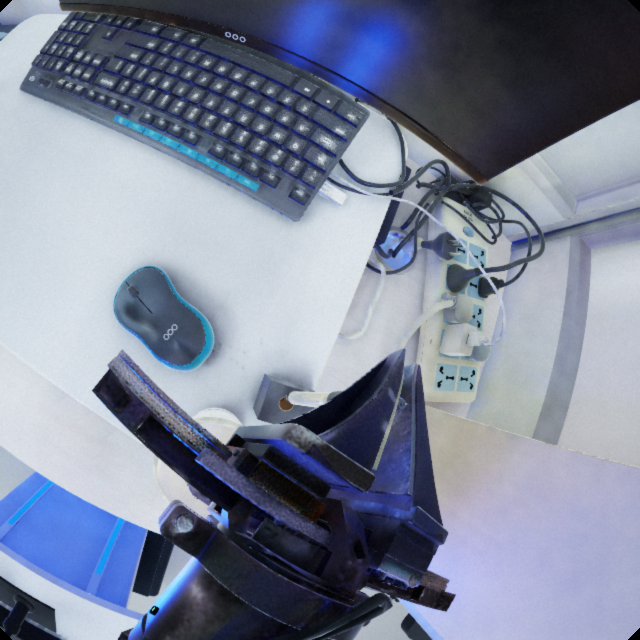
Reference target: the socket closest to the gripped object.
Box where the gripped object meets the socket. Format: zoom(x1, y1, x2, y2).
zoom(230, 360, 330, 460)
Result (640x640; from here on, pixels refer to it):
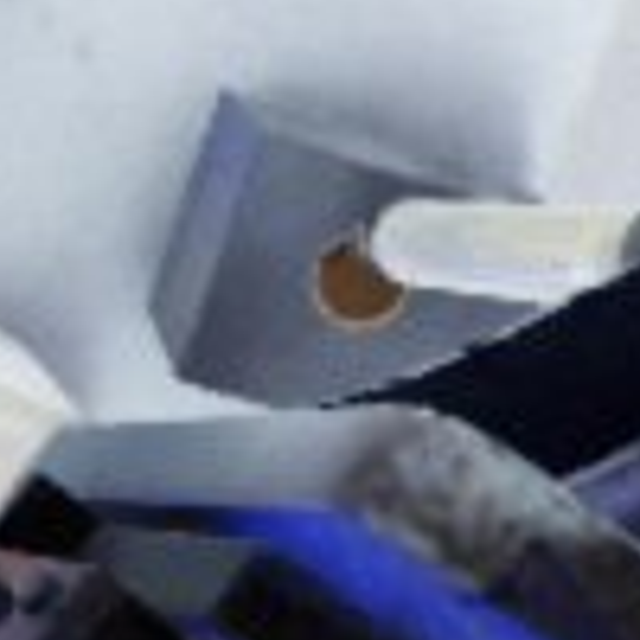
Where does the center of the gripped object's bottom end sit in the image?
(381,239)
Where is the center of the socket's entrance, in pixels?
(360,280)
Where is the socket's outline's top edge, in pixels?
(359,236)
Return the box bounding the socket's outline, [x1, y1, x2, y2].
[315, 237, 404, 324]
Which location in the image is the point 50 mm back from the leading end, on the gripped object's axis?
(544,253)
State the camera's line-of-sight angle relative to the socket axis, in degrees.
18 degrees
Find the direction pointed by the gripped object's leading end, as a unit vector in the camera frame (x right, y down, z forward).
[-0.41, 0.21, 0.89]
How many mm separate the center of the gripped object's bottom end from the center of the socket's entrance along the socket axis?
Can't tell exactly at this size: roughly 0 to 21 mm. A closer look would settle it.
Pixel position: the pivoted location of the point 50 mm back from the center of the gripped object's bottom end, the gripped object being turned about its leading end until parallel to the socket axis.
(491,344)
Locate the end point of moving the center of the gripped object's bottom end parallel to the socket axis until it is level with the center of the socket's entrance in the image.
(377,236)
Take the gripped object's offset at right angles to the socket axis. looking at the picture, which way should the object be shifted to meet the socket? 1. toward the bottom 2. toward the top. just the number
1
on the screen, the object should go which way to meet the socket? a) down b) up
a
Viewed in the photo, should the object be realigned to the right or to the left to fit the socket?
Left
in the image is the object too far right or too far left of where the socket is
too far right
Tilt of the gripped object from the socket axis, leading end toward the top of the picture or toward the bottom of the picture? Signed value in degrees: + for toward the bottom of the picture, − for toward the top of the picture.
+10
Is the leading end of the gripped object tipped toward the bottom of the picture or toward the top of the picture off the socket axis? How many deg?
Down, 10 degrees
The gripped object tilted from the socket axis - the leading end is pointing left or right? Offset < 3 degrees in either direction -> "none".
Left
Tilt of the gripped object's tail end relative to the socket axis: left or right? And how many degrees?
Right, 7 degrees
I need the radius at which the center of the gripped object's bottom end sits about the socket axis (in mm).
6.0 mm
